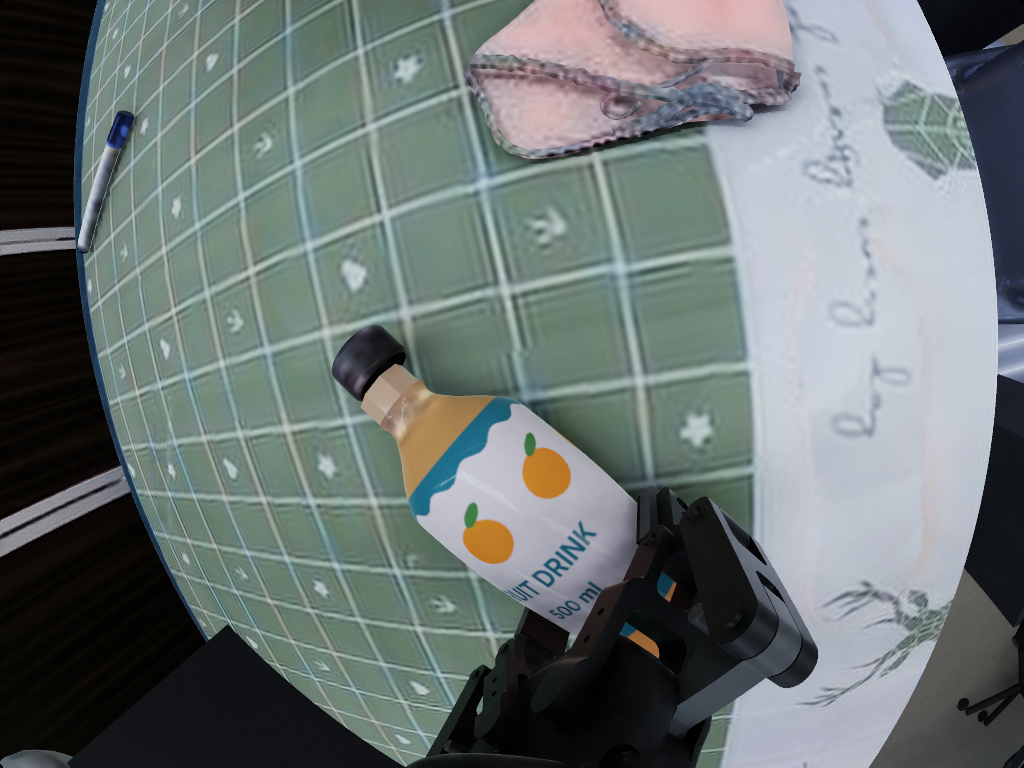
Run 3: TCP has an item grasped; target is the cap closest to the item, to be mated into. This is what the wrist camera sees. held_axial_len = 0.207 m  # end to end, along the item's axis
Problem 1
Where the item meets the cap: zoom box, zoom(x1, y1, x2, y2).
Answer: zoom(340, 280, 580, 520)
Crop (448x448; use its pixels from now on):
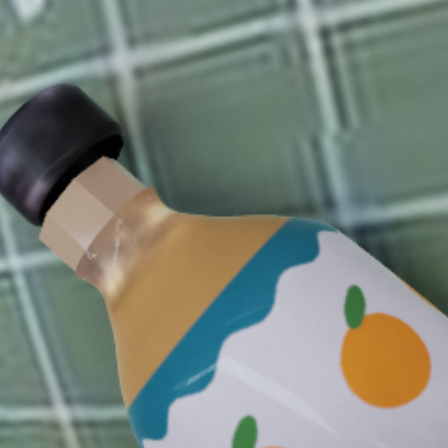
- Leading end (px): (77, 198)
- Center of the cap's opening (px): (81, 179)
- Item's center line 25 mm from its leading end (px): (160, 272)
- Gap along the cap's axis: 2 mm
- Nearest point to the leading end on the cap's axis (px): (88, 185)
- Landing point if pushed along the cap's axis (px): (70, 192)
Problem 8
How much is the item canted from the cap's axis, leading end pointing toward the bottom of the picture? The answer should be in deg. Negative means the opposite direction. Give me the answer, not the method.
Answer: 1
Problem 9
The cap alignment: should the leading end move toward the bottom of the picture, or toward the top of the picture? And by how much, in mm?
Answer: 4 mm up
